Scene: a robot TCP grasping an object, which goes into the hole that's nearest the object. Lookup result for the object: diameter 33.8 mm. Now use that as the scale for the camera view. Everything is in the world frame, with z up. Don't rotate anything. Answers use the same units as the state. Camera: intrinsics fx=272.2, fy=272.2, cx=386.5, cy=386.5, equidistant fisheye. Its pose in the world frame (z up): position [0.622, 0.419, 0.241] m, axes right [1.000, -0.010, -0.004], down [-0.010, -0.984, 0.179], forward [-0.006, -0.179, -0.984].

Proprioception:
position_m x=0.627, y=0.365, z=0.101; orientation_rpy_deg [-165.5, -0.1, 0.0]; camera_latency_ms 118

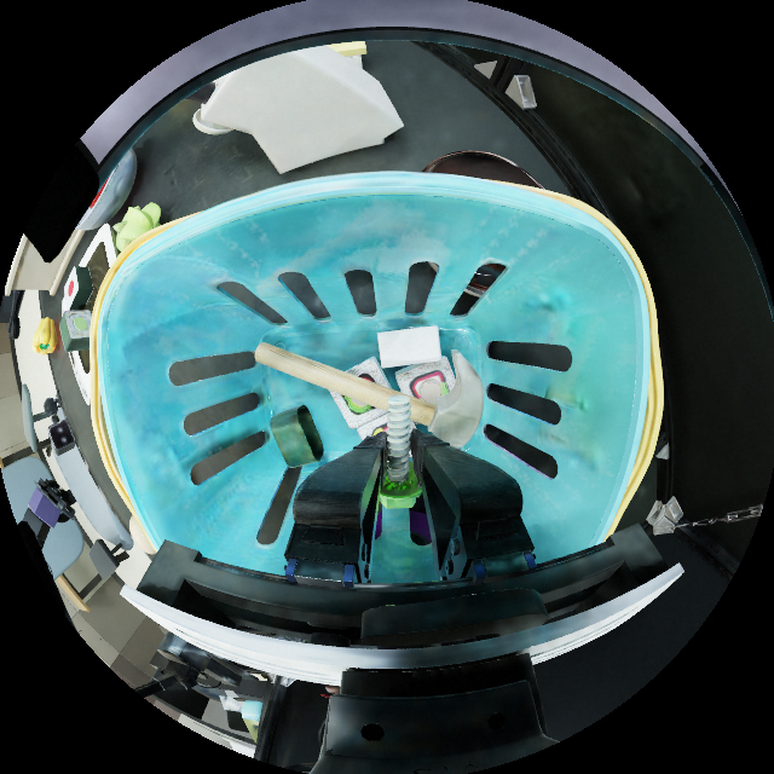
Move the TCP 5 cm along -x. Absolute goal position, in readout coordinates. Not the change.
x=0.577, y=0.365, z=0.101
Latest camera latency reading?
118 ms
